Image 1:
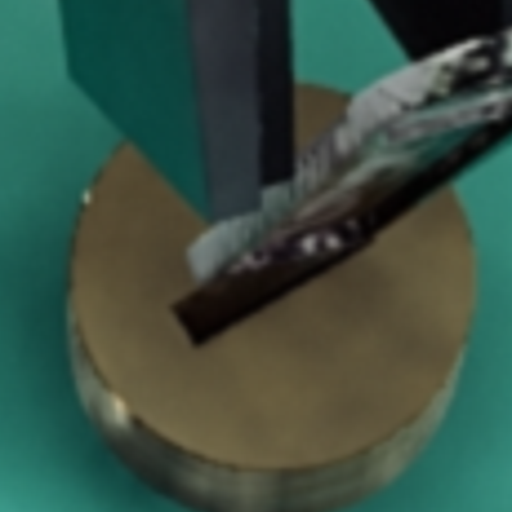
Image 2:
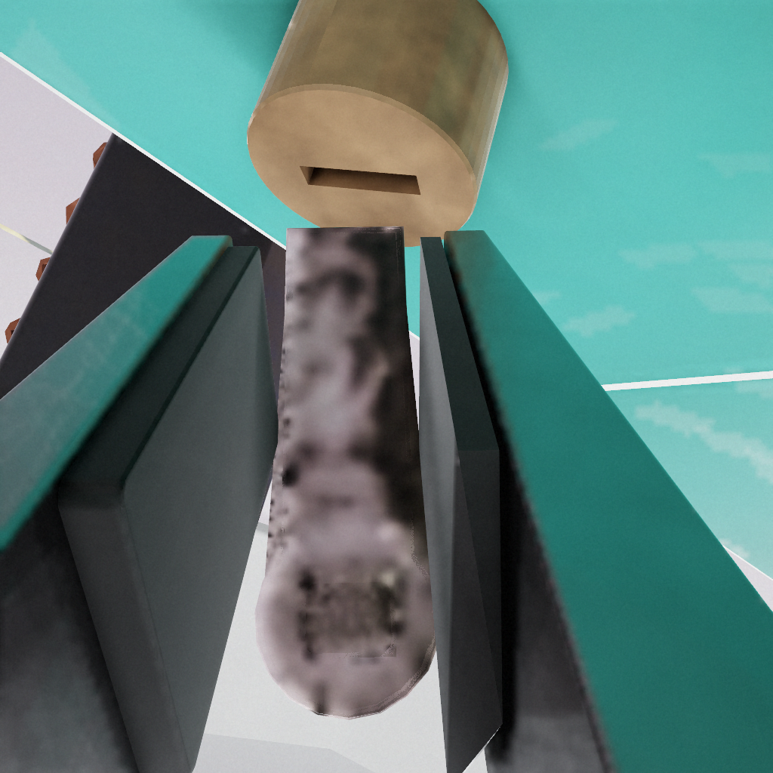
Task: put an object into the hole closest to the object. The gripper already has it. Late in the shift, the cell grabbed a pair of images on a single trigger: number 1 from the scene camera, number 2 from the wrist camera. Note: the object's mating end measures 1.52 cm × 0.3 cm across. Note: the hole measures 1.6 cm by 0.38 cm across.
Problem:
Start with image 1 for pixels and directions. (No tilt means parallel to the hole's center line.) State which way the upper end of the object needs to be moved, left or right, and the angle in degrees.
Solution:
Left, 17 degrees

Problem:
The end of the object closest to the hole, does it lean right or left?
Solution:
It leans left.

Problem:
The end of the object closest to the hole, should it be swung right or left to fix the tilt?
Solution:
It should be swung right.

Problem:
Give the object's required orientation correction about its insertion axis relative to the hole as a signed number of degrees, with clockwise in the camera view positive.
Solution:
-13°

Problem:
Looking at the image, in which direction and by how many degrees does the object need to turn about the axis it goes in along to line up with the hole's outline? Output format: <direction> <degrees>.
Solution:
counterclockwise 13

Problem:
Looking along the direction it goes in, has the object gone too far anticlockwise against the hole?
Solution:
No
